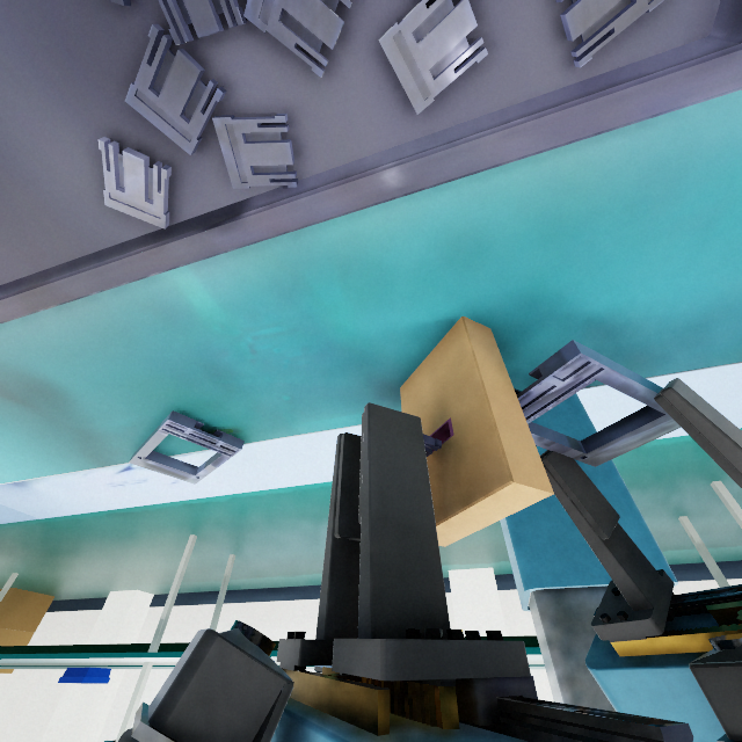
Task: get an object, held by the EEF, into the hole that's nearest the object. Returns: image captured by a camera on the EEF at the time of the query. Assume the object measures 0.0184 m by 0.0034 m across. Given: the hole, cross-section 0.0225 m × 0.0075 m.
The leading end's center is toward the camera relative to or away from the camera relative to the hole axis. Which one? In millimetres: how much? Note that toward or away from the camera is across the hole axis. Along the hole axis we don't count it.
Toward, 2.1 mm

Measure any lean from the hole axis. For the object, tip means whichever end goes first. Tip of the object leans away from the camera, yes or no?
No

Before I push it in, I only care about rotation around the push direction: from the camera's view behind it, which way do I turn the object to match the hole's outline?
Counterclockwise

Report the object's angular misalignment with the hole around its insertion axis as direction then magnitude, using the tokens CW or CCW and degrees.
CW 7

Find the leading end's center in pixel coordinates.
(428, 452)

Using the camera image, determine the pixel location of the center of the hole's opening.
(434, 441)

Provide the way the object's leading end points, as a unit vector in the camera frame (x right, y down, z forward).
[0.87, 0.42, 0.25]

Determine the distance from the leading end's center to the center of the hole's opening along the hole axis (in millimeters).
2.5 mm

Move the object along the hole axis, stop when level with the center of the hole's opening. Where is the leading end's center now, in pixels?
(433, 453)
